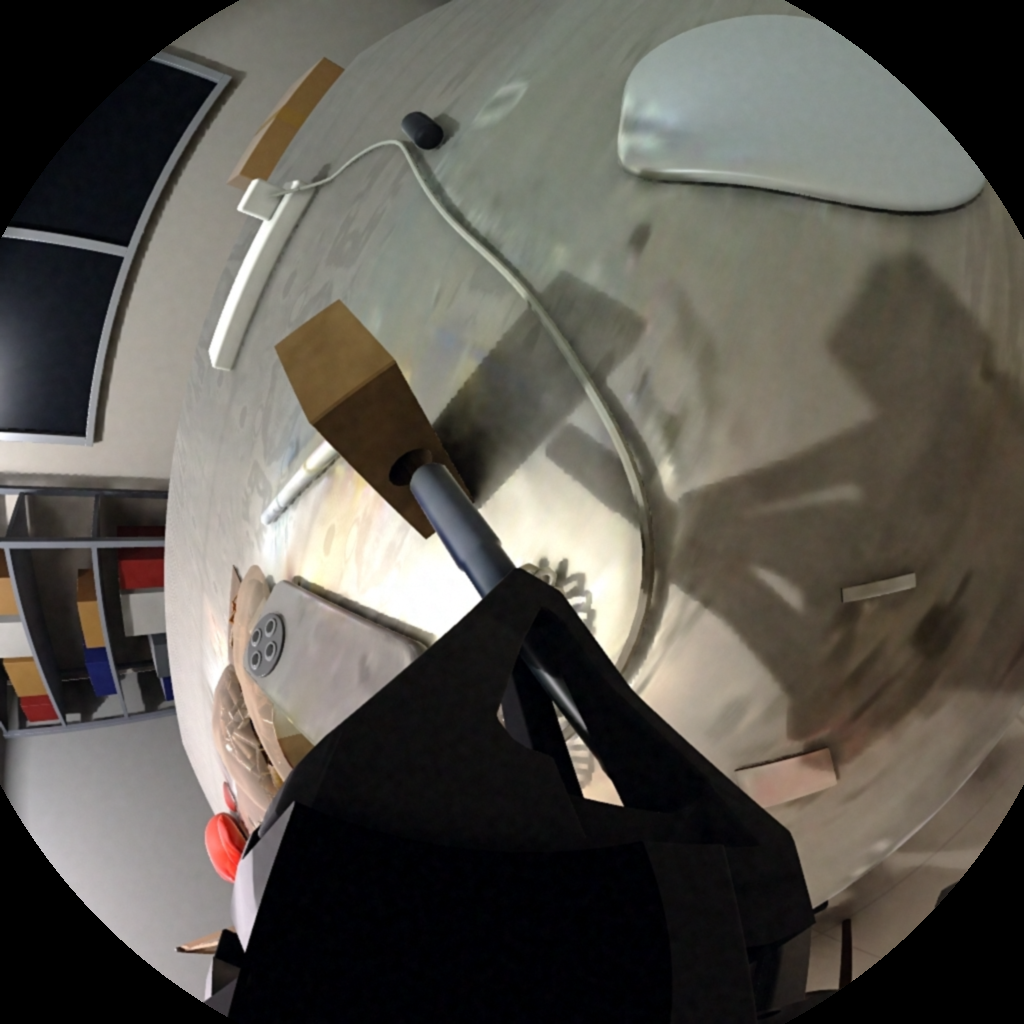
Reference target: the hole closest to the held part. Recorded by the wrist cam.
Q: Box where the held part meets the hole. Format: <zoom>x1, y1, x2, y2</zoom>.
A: <zoom>330, 370, 530, 570</zoom>
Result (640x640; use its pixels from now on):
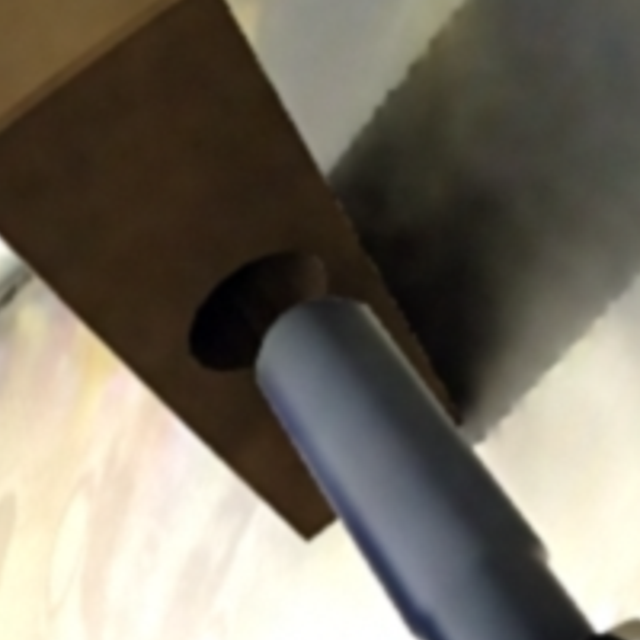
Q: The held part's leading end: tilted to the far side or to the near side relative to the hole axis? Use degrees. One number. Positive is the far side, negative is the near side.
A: +6
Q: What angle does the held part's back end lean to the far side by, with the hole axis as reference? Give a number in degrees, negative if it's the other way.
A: -6
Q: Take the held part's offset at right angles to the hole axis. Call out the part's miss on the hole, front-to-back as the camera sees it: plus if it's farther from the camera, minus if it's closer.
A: +3.5 mm
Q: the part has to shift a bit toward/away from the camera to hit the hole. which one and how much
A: toward, 3.5 mm
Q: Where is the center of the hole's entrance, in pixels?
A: [259, 312]
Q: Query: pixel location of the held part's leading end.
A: [307, 335]
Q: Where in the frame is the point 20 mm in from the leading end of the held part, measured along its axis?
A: [400, 475]
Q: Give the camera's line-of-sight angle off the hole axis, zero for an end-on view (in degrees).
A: 52
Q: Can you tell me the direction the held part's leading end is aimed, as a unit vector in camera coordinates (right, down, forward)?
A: [-0.54, -0.67, 0.50]
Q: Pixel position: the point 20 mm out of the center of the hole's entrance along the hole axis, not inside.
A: [364, 456]
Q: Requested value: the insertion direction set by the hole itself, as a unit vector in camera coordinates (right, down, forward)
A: [-0.60, -0.69, 0.40]
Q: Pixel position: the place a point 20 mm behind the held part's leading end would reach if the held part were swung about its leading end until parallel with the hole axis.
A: [416, 479]
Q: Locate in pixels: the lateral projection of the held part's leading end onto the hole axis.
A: [274, 334]
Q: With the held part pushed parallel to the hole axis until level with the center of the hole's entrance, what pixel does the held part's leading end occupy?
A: [291, 314]
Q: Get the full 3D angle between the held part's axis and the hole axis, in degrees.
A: 7
